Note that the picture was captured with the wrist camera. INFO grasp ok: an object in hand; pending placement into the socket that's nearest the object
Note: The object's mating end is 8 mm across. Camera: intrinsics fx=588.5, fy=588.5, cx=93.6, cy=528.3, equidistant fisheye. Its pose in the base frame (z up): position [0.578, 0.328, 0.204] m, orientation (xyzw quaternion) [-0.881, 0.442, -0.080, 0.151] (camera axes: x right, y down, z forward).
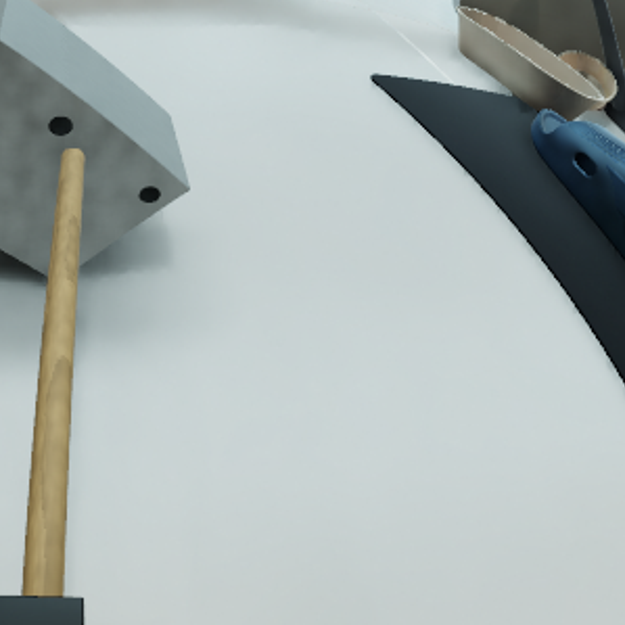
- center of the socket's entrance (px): [60, 126]
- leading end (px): [73, 156]
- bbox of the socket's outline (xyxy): [48, 116, 72, 135]
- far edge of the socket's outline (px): [61, 135]
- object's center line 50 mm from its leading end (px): [65, 240]
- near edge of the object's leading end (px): [73, 146]
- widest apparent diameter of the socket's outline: 25 px
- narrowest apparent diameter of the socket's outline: 19 px
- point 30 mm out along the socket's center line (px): [61, 171]
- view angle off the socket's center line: 31°
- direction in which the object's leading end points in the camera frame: [0.02, -0.91, 0.41]
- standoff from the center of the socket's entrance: 17.2 mm
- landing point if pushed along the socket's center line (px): [72, 131]

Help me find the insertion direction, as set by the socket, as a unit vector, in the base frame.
[0.77, 0.63, 0.00]

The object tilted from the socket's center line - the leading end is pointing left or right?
right

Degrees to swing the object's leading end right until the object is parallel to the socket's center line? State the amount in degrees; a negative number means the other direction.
-4

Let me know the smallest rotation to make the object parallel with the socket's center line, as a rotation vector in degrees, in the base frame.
[3, -4, 4]

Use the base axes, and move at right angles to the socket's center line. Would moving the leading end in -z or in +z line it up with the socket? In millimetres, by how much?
+z, 2.6 mm

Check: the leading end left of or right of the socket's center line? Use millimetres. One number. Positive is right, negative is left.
4.0

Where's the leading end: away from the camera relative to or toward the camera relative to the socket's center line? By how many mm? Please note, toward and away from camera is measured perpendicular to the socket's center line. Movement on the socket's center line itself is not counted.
away, 2.6 mm

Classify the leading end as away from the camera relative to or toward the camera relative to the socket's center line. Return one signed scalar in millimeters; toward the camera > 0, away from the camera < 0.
-2.6

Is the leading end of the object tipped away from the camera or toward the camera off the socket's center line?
away

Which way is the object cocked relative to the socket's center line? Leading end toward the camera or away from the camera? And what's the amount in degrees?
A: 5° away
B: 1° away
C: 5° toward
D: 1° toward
A
